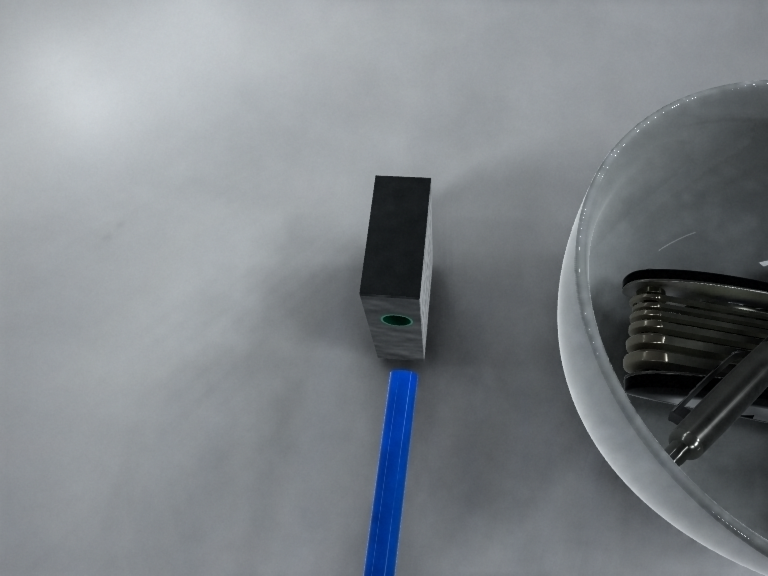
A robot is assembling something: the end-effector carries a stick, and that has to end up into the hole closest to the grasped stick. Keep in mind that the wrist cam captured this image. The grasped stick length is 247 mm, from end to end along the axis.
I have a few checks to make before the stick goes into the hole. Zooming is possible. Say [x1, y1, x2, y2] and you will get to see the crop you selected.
[310, 260, 560, 510]
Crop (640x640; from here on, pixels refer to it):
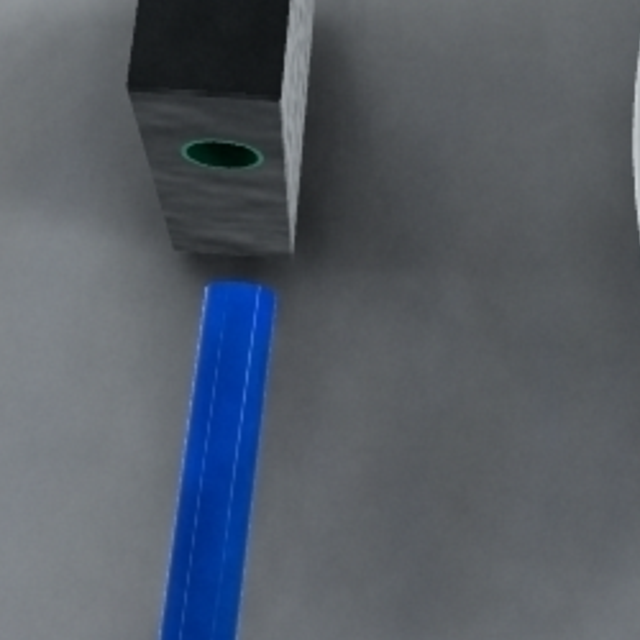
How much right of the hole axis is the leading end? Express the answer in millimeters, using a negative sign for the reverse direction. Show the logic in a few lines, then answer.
Leading end at (241, 292), hole at (222, 155)
Gap along the axis ≈ 20.8 mm
Pushed straight in, it lands at (257, 123)
Its miss has a component of 32.3 px right
Scale that way ≈ 8.17 px/mm
Offset = 32.3 / 8.17 = 4.0 mm
So: 4.0
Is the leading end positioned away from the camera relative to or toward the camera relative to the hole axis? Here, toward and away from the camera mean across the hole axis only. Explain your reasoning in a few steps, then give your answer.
Leading end at (241, 292), hole at (222, 155)
Gap along the axis ≈ 20.8 mm
Pushed straight in, it lands at (257, 123)
Its miss has a component of 34.8 px toward the camera
Scale that way ≈ 3.01 px/mm
Offset = 34.8 / 3.01 = 11.6 mm
So: toward
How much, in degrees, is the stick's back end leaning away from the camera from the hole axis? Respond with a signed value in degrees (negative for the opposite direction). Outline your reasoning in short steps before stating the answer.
Leading end at (241, 292)
30 mm back along its center line: (209, 564)
If it were straight, that would be at (214, 564)
The difference has a component of 0.2 px away from the camera
At about 1.16 px/mm, that's 0.2 / 1.16 = 0.2 mm
Its back end leans asin(0.2 / 30) = 0° that way
So: 0
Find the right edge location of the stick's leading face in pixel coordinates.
(276, 296)
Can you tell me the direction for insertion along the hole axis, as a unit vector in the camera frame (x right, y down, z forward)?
[0.11, -0.91, 0.40]
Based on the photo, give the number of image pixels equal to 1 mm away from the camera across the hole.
2.9
